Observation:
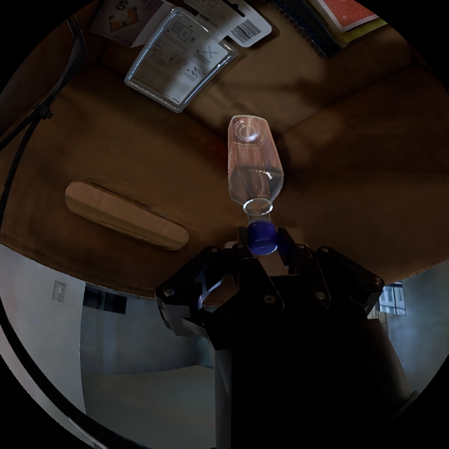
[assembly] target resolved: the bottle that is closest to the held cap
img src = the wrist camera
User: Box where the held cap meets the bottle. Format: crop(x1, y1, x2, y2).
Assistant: crop(220, 180, 320, 280)
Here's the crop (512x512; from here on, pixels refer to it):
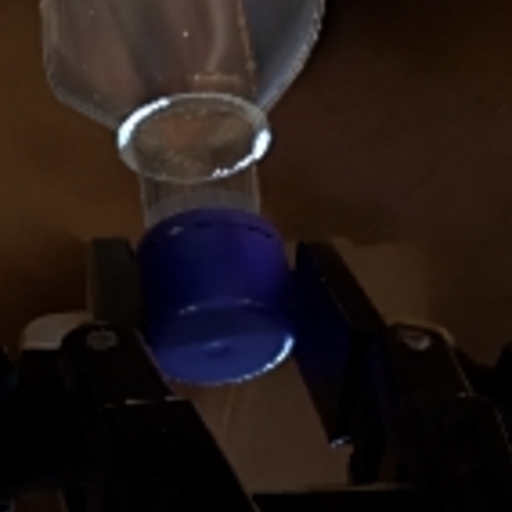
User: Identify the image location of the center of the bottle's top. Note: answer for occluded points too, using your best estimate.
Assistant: (202,218)
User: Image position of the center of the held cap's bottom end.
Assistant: (207,254)
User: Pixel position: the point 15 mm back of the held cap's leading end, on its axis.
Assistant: (214,318)
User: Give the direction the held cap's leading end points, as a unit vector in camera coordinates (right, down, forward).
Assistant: [0.04, -0.77, 0.64]
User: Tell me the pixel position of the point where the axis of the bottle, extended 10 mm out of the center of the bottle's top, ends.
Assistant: (206,263)
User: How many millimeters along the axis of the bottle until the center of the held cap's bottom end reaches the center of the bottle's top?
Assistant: 8.2 mm
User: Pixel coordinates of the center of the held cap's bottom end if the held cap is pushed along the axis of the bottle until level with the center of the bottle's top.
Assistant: (204,217)
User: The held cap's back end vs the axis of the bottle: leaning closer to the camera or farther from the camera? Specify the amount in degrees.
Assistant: 11° closer
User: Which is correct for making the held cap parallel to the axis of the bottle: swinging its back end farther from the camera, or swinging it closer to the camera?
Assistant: farther
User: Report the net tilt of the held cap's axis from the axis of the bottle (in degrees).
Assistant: 11
